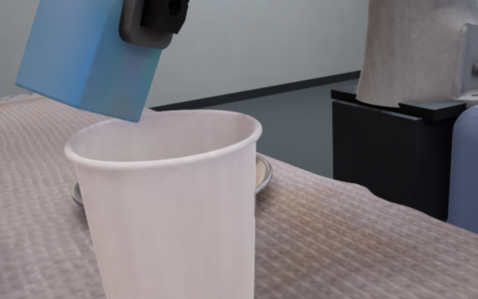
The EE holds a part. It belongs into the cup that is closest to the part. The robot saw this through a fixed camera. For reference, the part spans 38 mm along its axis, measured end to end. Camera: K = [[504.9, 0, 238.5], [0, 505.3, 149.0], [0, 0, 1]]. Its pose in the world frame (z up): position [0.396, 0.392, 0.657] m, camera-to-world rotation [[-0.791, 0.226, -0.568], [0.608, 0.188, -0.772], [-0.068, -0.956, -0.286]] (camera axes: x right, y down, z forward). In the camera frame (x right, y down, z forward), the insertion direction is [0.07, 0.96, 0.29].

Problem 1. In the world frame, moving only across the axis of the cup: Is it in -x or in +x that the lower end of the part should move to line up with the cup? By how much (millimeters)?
24.9 mm -x
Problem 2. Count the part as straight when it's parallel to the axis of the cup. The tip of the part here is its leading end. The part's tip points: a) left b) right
a
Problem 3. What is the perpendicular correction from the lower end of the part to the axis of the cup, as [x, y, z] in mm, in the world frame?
[-24.9, 12.9, 0.0]
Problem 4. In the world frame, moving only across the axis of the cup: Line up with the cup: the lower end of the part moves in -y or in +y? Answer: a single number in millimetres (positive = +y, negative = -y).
12.9
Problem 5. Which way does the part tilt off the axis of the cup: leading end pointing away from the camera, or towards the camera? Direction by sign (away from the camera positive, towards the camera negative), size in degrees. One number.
-8
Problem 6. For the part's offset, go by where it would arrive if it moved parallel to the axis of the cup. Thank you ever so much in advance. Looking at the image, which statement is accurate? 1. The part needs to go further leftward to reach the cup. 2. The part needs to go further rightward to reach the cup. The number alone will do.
2
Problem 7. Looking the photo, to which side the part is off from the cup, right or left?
Left
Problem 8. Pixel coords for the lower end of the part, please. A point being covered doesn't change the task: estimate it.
(78,105)
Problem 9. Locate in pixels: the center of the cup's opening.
(161,134)
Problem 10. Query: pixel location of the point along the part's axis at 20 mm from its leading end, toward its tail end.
(95,51)
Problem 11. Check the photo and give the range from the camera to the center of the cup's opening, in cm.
19.1 cm
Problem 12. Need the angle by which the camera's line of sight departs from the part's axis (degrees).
87
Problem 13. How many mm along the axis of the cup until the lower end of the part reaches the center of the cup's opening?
14.1 mm
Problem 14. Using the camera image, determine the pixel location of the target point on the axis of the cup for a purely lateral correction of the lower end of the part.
(157,97)
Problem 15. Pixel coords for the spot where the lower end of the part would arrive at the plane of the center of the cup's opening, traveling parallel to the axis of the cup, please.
(84,143)
